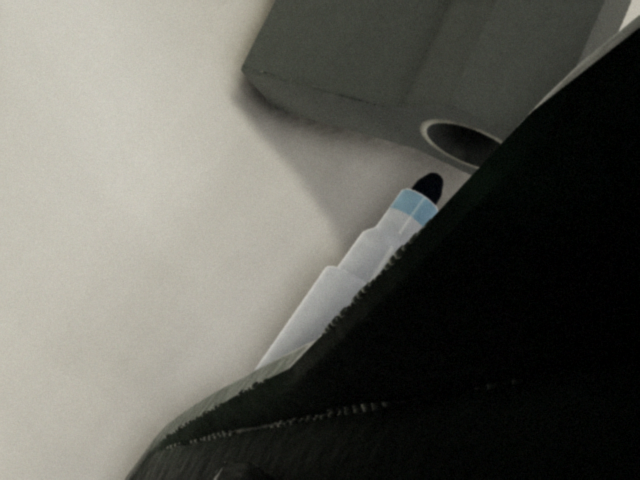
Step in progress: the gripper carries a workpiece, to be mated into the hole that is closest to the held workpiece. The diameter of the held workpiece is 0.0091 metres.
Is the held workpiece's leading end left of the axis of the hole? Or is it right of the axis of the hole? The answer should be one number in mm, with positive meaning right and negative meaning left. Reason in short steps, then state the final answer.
Leading end at (437, 175), hole at (470, 147)
Gap along the axis ≈ 3.6 mm
Pushed straight in, it lands at (450, 148)
Its miss has a component of 18.4 px left
Scale that way ≈ 8.83 px/mm
Offset = 18.4 / 8.83 = 2.1 mm
=> -2.1
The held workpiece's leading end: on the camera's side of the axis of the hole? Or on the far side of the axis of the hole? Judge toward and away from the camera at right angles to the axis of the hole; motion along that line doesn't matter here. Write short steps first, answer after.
Leading end at (437, 175), hole at (470, 147)
Gap along the axis ≈ 3.6 mm
Pushed straight in, it lands at (450, 148)
Its miss has a component of 8.8 px away from the camera
Scale that way ≈ 2.98 px/mm
Offset = 8.8 / 2.98 = 3.0 mm
=> Far side
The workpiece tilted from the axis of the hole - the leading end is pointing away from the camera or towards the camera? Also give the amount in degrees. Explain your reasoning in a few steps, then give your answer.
If it were straight, the workpiece would be seen about 73° from end-on
It's seen about 69° from end-on
Its back end leans 73 - 69 = 4° towards the camera, so its leading end points away from the camera
=> Away, 4°
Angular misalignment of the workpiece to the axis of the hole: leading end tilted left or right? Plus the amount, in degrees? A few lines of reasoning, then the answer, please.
Leading end at (437, 175)
10 mm back along its center line: (390, 245)
If it were straight, that would be at (402, 253)
The difference has a component of 14.2 px left
At about 8.88 px/mm, that's 14.2 / 8.88 = 1.6 mm
Its back end leans asin(1.6 / 10) = 9° that way, so its leading end points right
=> Right, 9°
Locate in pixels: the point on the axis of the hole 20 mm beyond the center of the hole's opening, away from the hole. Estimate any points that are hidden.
(398, 309)
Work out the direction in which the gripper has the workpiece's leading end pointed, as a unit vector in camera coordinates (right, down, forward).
[0.56, -0.80, 0.21]
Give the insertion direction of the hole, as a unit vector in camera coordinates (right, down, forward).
[0.42, -0.89, 0.15]
